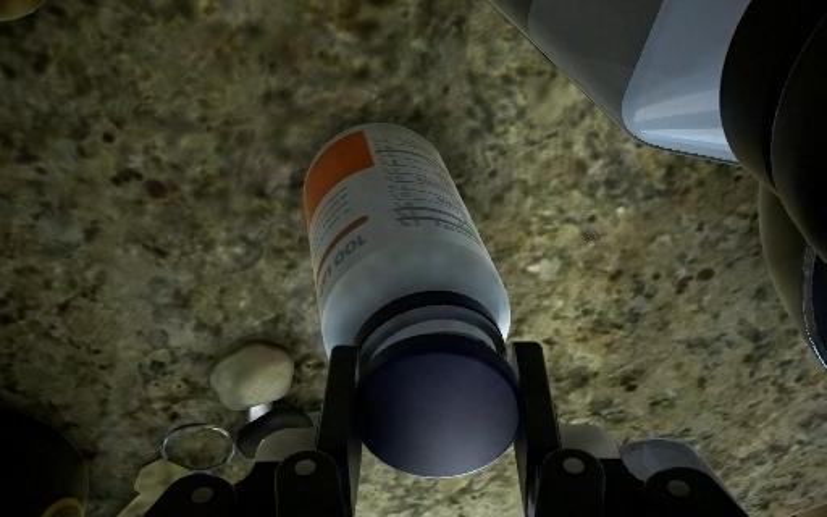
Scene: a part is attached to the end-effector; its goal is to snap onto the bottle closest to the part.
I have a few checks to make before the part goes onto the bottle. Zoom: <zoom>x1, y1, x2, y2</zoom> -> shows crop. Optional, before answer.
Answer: <zoom>270, 267, 520, 517</zoom>
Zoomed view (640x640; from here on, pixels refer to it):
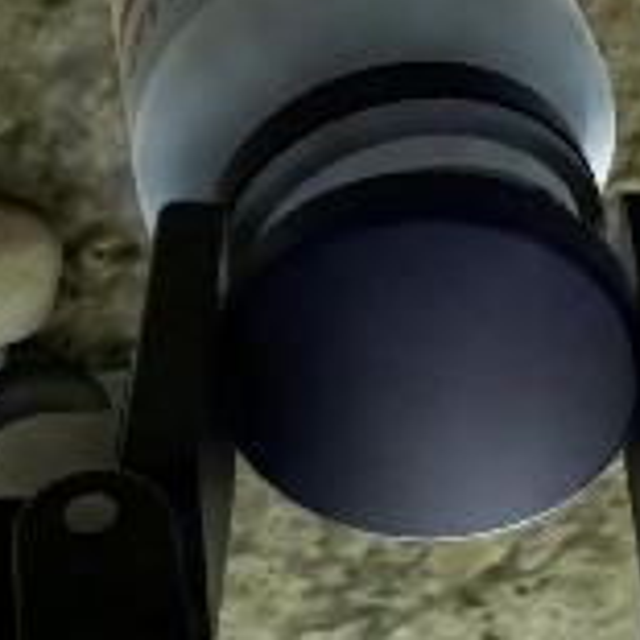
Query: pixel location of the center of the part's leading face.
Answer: (428, 340)
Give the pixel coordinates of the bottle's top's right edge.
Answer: (595, 252)
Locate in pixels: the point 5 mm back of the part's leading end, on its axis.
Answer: (429, 377)
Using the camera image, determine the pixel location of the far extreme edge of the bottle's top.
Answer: (460, 423)
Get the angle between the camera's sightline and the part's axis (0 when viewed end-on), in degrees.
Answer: 40°
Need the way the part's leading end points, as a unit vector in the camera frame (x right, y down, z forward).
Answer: [0.01, -0.50, 0.86]
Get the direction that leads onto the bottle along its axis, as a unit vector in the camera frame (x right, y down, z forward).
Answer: [-0.18, -0.54, 0.82]
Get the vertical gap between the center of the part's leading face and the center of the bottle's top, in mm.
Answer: 4 mm
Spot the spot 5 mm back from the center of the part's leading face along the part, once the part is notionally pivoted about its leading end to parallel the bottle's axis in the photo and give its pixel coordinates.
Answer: (440, 378)
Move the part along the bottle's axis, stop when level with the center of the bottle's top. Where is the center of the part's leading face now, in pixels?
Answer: (418, 307)
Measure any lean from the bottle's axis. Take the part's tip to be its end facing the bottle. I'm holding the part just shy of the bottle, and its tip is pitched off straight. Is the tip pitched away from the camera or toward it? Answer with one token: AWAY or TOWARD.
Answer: AWAY
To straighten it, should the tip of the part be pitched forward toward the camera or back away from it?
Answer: The tip should be pitched forward toward the camera.
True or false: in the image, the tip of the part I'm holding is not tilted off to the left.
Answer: True
